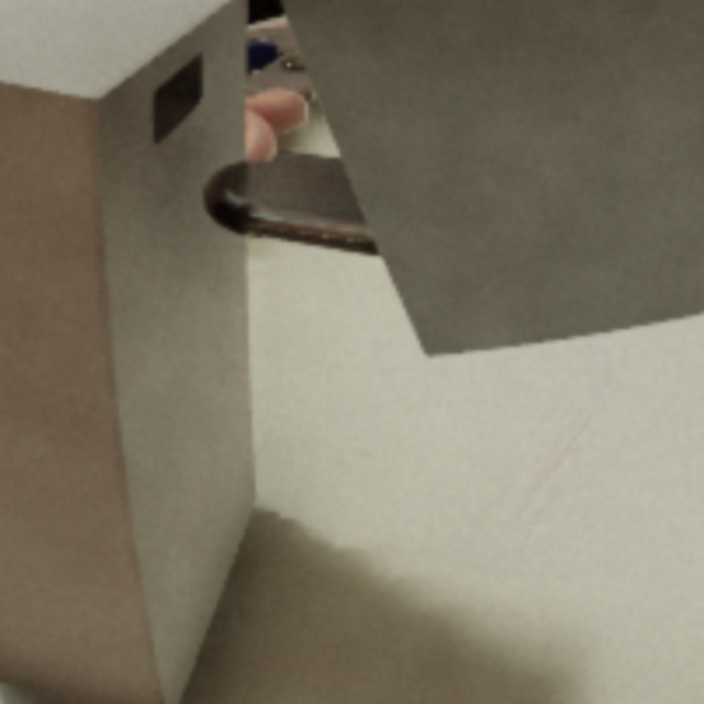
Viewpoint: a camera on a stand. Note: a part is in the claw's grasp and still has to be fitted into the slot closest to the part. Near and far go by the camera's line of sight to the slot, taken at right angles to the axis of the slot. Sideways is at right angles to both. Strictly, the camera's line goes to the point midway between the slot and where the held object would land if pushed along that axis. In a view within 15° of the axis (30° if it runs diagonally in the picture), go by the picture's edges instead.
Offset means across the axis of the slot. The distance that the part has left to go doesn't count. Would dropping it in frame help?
No

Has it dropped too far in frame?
Yes
